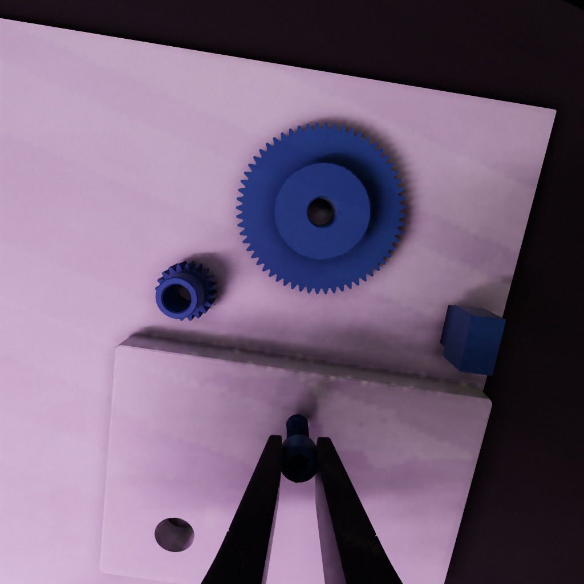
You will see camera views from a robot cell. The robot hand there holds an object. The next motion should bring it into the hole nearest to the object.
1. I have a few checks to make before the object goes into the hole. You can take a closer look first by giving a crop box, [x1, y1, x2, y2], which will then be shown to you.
[240, 390, 340, 490]
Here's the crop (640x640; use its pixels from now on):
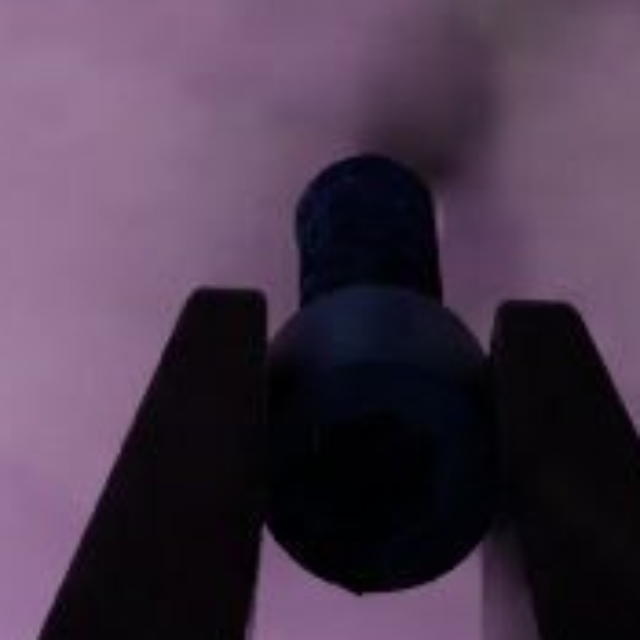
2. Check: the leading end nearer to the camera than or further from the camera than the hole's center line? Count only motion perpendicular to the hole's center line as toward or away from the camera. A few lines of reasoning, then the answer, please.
Leading end at (366,214), hole at (368,225)
Gap along the axis ≈ 4.0 mm
Pushed straight in, it lands at (365,181)
Its miss has a component of 43.8 px nearer to the camera
Scale that way ≈ 14.75 px/mm
Offset = 43.8 / 14.75 = 3.0 mm
Answer: nearer
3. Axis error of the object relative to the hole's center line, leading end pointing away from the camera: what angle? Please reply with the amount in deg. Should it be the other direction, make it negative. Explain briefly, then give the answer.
If it were straight, the object would be seen about 29° from end-on
It's seen about 26° from end-on
Its tail end leans 29 - 26 = 3° nearer to the camera, so its leading end points further from the camera
Answer: 3
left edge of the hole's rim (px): (296,226)
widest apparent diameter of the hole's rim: 144 px
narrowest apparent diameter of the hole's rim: 131 px
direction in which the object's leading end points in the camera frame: [0.00, -0.14, 0.99]
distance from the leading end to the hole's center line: 3.0 mm
